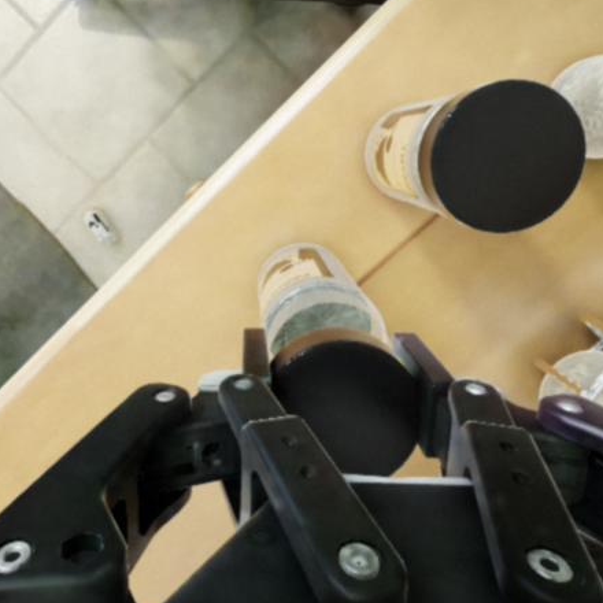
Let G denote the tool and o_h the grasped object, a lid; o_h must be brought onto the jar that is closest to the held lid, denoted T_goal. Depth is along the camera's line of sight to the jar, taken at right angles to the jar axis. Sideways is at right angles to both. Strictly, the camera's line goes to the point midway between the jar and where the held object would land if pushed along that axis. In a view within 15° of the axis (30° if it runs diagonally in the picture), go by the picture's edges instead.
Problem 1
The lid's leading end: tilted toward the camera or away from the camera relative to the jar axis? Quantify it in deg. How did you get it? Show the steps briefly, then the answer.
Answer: If it were straight, the lid would be seen about 30° from end-on
It's seen about 27° from end-on
Its back end leans 30 - 27 = 3° toward the camera, so its leading end points away from the camera
Final answer: 3° away

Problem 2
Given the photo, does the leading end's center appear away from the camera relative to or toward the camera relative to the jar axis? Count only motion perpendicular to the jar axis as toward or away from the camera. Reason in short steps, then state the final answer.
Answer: Leading end at (334, 398), jar at (324, 344)
Gap along the axis ≈ 26.3 mm
Pushed straight on, it lands at (322, 360)
Its miss has a component of 14.7 px away from the camera
Scale that way ≈ 2.7 px/mm
Offset = 14.7 / 2.7 = 5.4 mm
Final answer: away

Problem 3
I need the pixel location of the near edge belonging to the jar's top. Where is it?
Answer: (303, 287)

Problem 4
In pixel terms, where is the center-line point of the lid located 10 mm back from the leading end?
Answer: (340, 414)

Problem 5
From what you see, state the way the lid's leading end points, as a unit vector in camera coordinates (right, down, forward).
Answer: [0.03, -0.15, 0.99]

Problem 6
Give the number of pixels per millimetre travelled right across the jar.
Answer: 2.9

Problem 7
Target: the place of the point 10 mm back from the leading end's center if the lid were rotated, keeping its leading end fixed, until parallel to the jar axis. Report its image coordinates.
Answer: (340, 416)
